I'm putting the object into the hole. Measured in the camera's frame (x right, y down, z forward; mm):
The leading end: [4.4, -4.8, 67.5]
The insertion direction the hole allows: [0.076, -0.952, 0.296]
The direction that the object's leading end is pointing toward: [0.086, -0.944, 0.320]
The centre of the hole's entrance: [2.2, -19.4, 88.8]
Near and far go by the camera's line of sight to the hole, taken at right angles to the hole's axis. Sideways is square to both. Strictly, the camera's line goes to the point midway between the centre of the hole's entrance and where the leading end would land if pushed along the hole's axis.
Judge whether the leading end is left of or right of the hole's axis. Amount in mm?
4 mm right
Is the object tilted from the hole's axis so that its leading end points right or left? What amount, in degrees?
1° right
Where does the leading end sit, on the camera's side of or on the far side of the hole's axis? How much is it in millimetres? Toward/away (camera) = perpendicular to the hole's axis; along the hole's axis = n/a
16 mm to the camera's side
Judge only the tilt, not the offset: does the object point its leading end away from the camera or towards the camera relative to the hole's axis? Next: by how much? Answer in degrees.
1° away
